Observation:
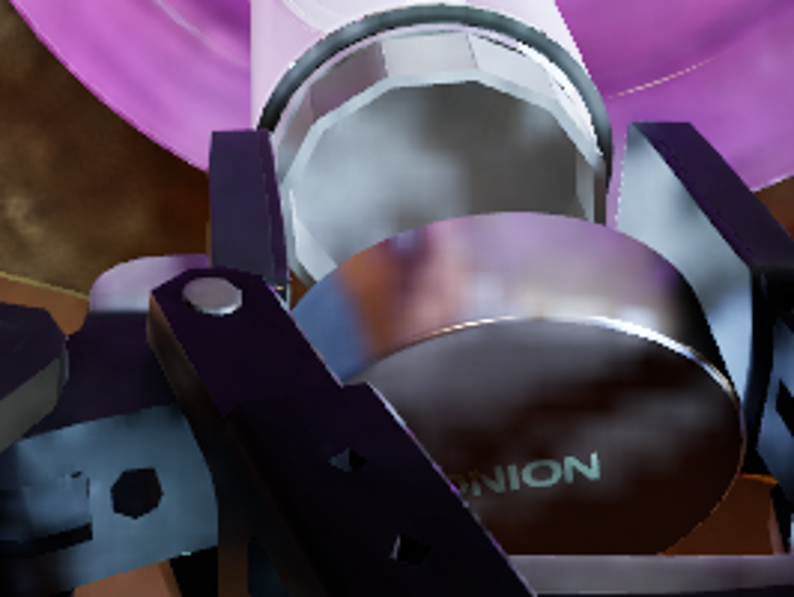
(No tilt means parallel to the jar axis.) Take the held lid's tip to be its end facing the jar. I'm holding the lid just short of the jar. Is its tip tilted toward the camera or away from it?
Toward the camera.

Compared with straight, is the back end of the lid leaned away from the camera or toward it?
Away from the camera

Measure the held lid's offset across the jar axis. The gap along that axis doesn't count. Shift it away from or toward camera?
Toward
